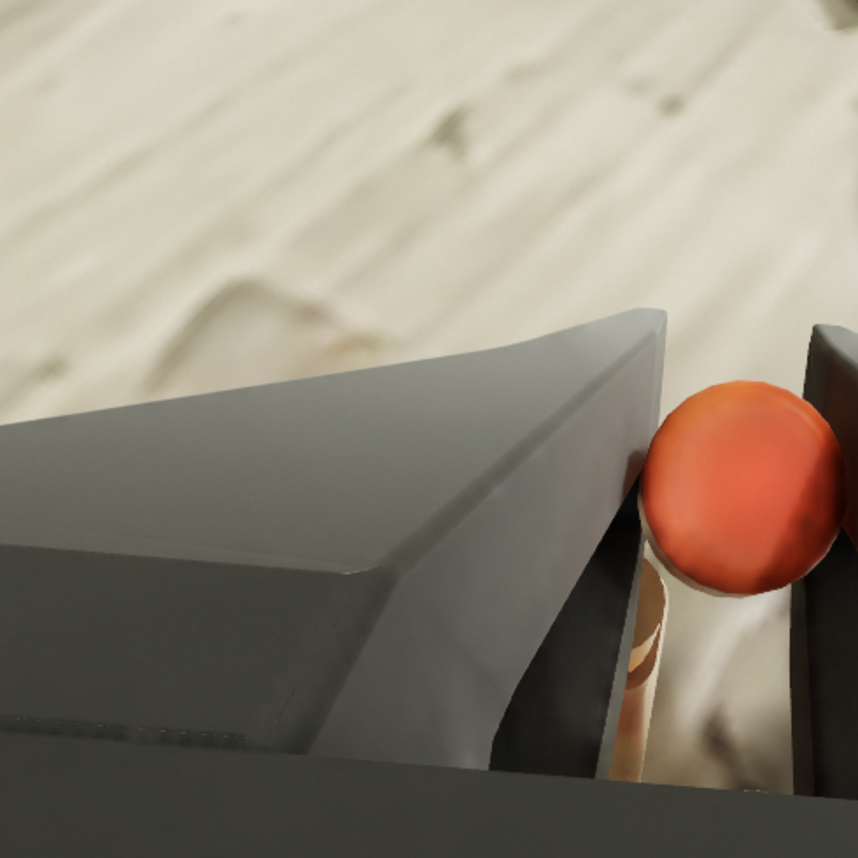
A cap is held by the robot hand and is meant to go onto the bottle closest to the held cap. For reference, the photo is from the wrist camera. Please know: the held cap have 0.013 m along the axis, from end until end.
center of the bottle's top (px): (613, 599)
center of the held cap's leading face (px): (732, 497)
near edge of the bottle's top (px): (594, 651)
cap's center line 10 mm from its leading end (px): (742, 486)
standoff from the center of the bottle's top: 35 mm
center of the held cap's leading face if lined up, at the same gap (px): (656, 445)
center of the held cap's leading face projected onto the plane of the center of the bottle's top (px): (670, 640)
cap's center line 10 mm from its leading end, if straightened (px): (758, 438)

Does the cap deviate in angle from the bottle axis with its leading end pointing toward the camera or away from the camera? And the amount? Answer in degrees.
17.7° away

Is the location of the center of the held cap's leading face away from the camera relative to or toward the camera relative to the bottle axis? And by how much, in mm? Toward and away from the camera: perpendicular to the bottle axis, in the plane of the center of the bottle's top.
2 mm toward

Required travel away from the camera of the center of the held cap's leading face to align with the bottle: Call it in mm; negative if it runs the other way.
2
